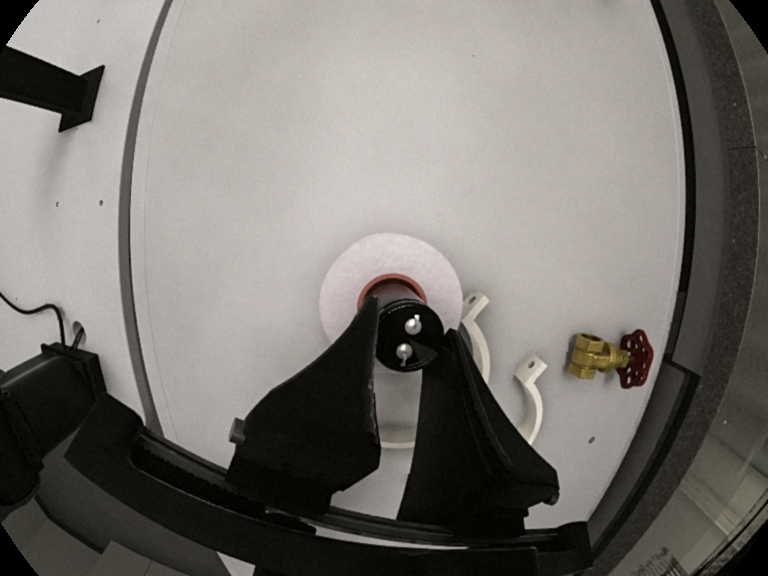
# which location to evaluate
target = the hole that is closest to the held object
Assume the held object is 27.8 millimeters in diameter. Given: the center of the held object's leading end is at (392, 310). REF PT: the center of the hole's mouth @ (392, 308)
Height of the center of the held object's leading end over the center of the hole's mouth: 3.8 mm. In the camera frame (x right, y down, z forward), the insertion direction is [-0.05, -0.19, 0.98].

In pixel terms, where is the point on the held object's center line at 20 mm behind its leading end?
(398, 321)
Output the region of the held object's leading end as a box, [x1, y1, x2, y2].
[364, 283, 419, 336]
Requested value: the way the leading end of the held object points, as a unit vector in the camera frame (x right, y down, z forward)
[-0.12, -0.17, 0.98]
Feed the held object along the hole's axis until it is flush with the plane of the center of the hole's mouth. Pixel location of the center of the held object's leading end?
(391, 308)
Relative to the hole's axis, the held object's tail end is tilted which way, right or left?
Right
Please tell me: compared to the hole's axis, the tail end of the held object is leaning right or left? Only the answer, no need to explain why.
Right
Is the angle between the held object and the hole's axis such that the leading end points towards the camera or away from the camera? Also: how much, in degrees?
0°
